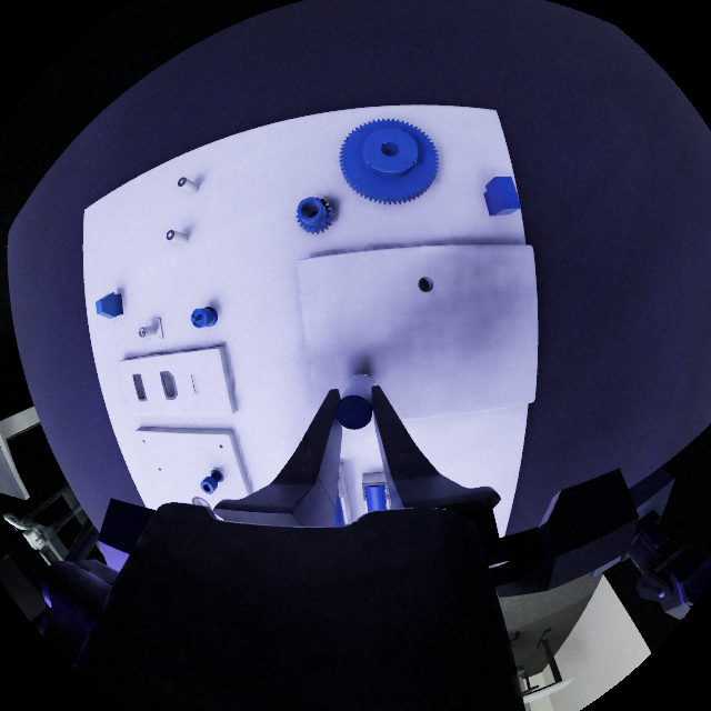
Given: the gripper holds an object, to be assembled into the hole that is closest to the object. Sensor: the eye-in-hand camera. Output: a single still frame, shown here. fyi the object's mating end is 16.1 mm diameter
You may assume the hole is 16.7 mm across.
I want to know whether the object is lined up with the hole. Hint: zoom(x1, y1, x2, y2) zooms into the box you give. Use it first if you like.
zoom(310, 310, 430, 430)
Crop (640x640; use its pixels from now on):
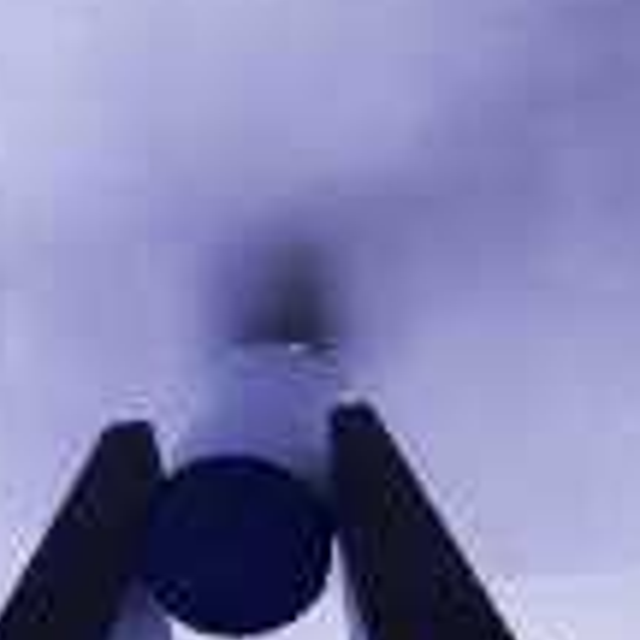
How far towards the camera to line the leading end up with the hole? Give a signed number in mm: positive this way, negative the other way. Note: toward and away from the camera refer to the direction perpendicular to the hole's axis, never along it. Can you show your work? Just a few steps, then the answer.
Leading end at x=274, y=411, hole at x=274, y=412
Gap along the axis ≈ 4.4 mm
Pushed straight in, it lands at x=276, y=399
Its miss has a component of 12.6 px towards the camera
Scale that way ≈ 8.25 px/mm
Offset = 12.6 / 8.25 = 1.5 mm
Final answer: -1.5
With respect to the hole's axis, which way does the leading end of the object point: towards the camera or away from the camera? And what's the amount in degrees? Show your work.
If it were straight, the object would be seen about 18° from end-on
It's seen about 14° from end-on
Its tail end leans 18 - 14 = 4° towards the camera, so its leading end points away from the camera
Final answer: away, 4 deg
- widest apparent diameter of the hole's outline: 146 px
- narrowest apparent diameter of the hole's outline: 136 px
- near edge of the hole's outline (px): x=284, y=342
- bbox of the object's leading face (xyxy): [203, 341, 345, 479]
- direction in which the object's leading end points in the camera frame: [0.08, -0.12, 0.99]
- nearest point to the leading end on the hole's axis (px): x=272, y=424
